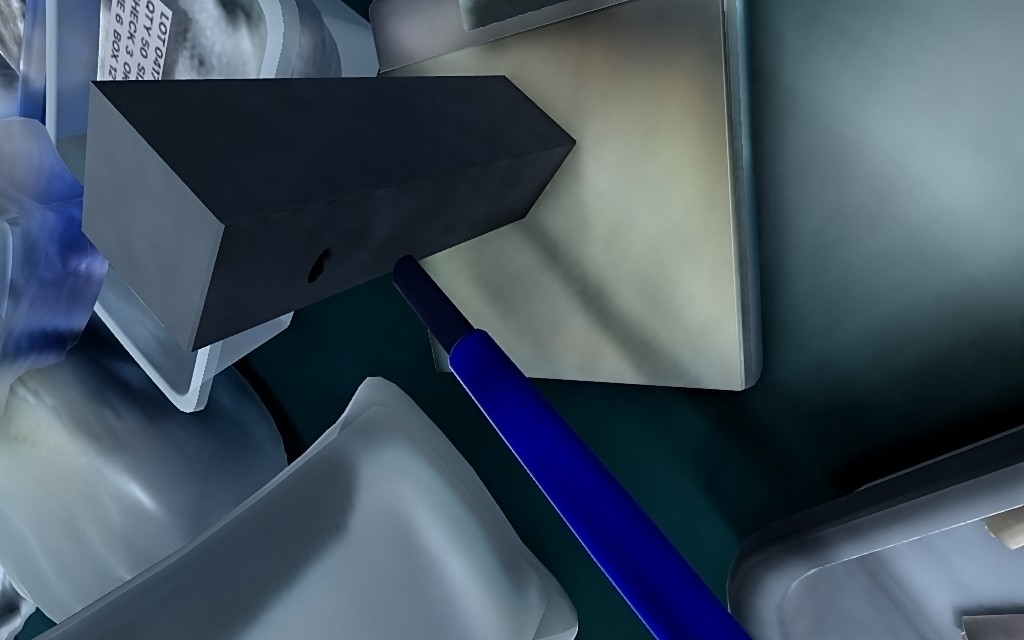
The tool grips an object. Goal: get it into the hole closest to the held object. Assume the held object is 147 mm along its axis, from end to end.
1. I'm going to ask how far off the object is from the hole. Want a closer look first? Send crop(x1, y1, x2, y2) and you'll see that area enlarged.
crop(220, 110, 550, 440)
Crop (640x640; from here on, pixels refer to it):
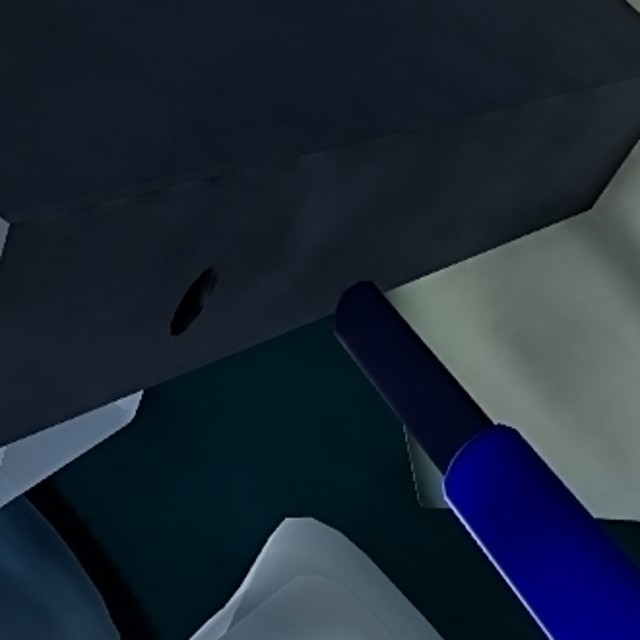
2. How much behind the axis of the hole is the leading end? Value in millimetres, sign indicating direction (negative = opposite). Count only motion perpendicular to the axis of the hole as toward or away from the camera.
4
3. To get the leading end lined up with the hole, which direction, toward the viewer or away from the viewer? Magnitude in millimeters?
toward, 4 mm
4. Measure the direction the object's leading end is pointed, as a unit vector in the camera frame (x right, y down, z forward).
[-0.63, -0.73, 0.26]
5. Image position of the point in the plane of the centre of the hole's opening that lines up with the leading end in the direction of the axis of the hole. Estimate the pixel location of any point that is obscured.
[292, 243]
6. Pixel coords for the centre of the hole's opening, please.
[194, 301]
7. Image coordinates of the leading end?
[340, 293]
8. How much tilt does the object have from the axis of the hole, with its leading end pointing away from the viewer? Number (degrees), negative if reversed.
6
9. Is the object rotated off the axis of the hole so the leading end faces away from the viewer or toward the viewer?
away
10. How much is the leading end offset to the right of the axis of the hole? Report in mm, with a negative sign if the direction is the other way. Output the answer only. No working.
10
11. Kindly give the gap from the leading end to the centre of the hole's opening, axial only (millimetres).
7 mm
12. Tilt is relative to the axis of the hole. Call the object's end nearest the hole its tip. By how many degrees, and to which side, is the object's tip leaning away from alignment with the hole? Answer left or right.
5 degrees, right
